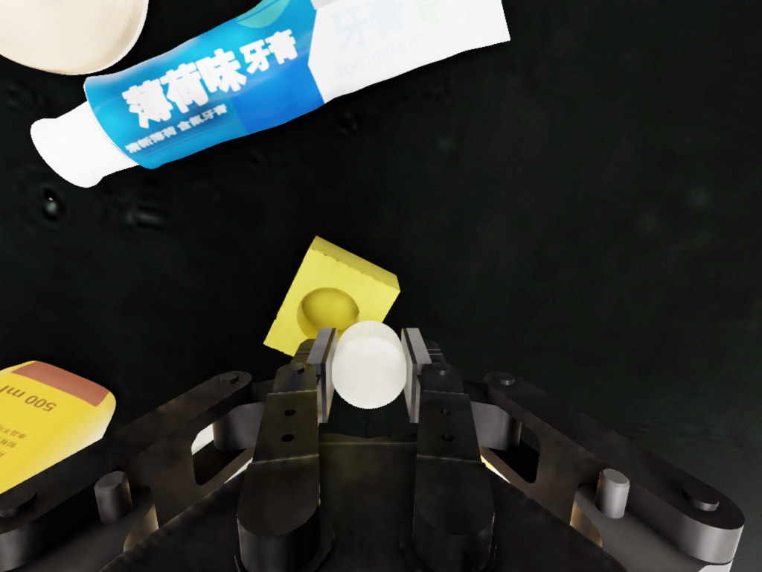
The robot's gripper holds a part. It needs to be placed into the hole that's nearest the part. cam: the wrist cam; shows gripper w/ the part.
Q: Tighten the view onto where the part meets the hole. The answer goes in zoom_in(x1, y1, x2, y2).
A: zoom_in(260, 240, 520, 500)
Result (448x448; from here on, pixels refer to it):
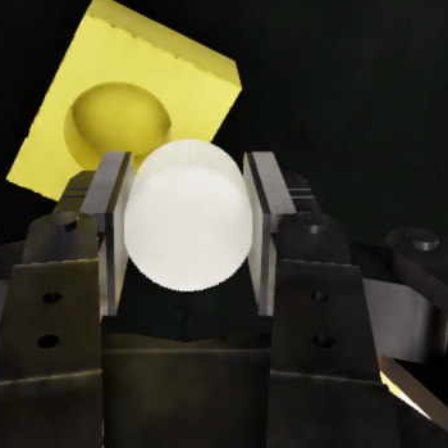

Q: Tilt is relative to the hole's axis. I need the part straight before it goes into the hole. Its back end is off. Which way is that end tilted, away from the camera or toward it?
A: Toward the camera.

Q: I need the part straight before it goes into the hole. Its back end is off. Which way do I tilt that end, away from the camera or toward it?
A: Away from the camera.
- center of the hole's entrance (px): (118, 132)
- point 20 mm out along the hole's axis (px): (110, 165)
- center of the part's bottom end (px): (188, 194)
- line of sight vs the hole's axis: 25.6°

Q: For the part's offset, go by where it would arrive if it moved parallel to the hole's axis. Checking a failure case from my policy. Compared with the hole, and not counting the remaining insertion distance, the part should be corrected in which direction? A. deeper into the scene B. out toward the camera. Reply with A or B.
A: B

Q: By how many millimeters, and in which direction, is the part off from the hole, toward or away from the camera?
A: 5.1 mm away from the camera
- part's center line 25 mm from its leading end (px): (188, 230)
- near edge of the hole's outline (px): (121, 81)
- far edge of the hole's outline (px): (114, 180)
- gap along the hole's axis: 22.4 mm
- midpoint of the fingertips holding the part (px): (188, 199)
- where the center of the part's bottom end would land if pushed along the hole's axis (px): (188, 154)
